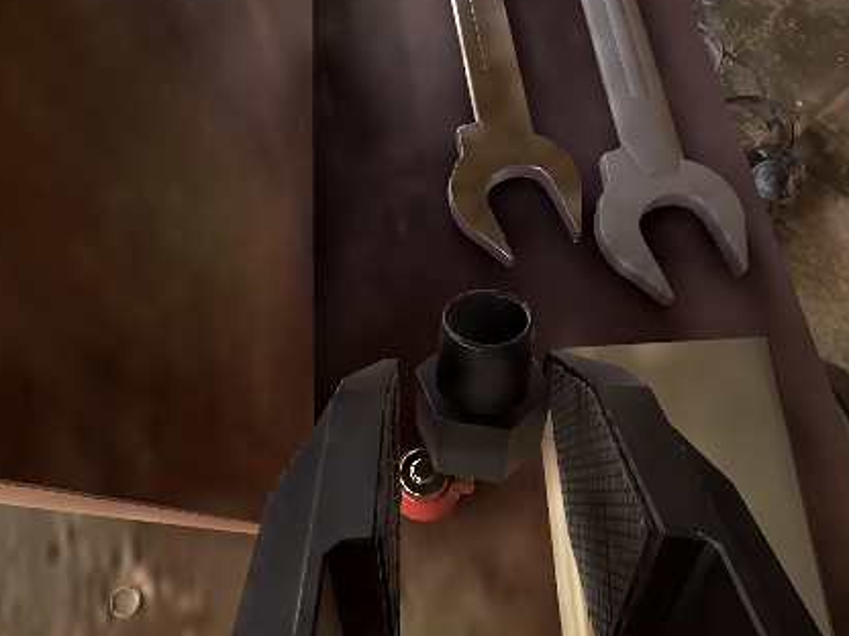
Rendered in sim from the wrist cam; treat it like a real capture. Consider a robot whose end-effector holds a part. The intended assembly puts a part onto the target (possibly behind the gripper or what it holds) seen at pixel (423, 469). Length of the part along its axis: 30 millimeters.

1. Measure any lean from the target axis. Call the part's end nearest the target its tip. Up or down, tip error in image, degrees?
Down 25.6°
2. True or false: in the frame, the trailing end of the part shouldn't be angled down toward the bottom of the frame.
False
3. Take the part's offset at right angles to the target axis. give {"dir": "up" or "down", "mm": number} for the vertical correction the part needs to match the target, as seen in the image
{"dir": "down", "mm": 5.3}
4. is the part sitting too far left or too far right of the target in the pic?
too far right
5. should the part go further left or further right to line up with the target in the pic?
further left
